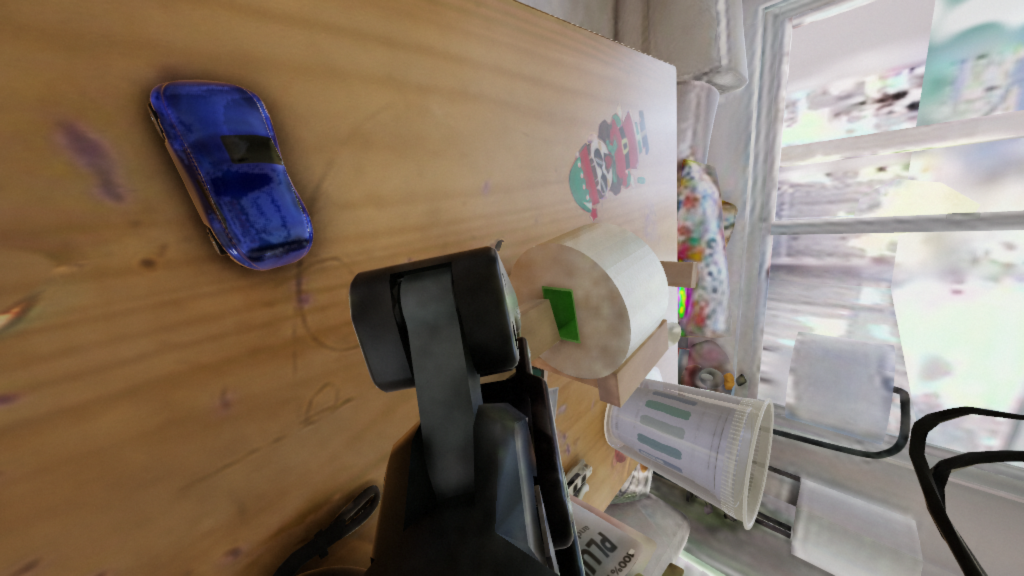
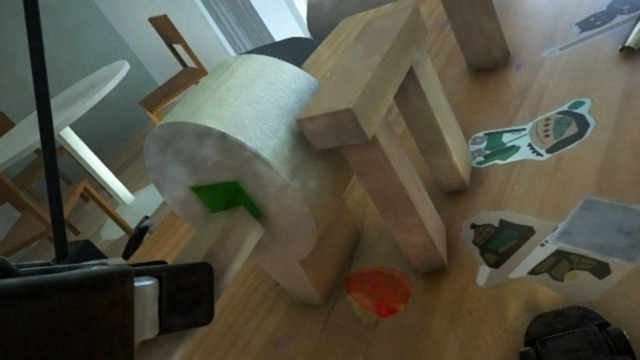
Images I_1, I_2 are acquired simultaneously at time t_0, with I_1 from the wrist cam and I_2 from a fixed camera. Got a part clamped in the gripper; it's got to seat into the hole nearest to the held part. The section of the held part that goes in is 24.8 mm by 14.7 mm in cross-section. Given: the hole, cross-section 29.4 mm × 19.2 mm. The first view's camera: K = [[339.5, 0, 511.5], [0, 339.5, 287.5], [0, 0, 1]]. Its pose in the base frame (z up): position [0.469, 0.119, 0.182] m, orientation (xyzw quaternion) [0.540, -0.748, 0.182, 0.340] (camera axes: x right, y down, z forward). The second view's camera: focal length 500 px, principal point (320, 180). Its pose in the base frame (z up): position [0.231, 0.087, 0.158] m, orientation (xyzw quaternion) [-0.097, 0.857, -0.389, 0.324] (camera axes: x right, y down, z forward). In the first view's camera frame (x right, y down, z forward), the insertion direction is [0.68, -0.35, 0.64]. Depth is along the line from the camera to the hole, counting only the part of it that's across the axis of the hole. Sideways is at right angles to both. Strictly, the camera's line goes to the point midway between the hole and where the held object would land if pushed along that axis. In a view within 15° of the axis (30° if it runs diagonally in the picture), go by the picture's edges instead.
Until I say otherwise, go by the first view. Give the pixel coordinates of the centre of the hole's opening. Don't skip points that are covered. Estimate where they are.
(560, 314)

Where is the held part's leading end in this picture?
(545, 319)

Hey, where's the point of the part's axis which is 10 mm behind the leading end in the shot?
(534, 326)

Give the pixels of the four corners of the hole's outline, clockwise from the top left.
(543, 288), (571, 291), (578, 341), (551, 334)

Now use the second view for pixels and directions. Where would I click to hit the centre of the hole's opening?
(226, 201)

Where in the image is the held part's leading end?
(236, 221)

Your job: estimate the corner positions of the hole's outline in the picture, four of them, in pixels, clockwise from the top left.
(190, 187), (236, 181), (263, 215), (217, 219)

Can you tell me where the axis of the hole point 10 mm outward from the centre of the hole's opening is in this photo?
(212, 218)

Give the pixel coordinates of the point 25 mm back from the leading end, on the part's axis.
(202, 269)

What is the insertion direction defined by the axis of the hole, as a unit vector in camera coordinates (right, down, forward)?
[0.42, -0.68, 0.60]

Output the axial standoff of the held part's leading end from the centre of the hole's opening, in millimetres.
3.9 mm

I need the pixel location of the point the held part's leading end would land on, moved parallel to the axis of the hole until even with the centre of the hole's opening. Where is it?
(241, 214)

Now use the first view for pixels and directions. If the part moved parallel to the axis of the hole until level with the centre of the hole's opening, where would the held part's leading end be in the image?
(549, 316)

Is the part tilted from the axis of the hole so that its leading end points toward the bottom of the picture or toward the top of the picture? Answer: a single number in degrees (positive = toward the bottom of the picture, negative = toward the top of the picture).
0.0

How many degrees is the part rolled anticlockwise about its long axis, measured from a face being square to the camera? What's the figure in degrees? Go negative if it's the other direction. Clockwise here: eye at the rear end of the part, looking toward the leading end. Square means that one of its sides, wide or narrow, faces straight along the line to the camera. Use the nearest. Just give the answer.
-24.6

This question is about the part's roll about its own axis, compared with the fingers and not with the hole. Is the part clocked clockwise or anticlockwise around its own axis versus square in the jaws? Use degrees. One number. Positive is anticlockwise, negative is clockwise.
8.3

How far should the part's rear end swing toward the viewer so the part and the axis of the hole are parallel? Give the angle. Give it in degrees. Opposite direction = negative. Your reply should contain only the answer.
-0.2

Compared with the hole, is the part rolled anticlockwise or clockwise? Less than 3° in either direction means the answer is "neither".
anticlockwise

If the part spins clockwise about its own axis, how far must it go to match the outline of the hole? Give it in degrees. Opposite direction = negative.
8.4

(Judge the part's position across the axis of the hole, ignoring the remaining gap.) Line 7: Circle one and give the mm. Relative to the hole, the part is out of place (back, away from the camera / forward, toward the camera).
Back, away from the camera, 8.3 mm
